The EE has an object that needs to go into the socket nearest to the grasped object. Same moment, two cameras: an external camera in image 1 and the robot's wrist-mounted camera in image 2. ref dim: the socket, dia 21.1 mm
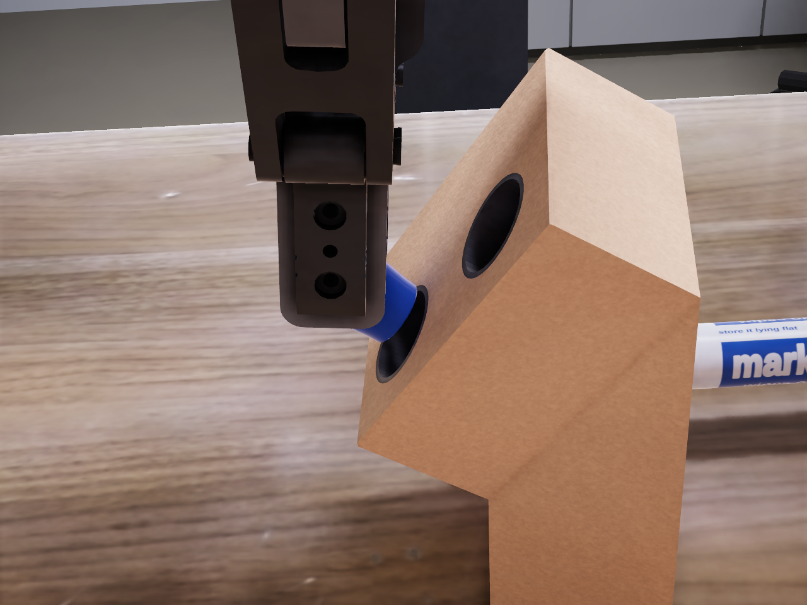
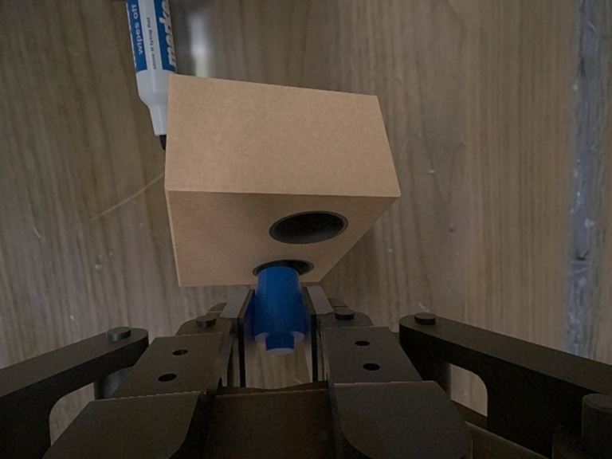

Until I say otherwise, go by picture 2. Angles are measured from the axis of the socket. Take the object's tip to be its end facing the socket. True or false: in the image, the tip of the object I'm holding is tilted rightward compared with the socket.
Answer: True
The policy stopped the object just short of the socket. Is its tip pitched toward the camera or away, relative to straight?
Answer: Its tip is pitched away from the camera.
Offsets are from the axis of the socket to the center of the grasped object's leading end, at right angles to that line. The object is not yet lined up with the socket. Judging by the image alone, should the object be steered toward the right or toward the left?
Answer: Toward the right
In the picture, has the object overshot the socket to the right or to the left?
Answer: It has overshot to the left.
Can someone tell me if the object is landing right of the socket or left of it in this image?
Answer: It's landing left of it.
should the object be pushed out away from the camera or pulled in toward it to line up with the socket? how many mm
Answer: pushed out away from the camera, 3 mm
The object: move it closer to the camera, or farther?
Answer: Farther
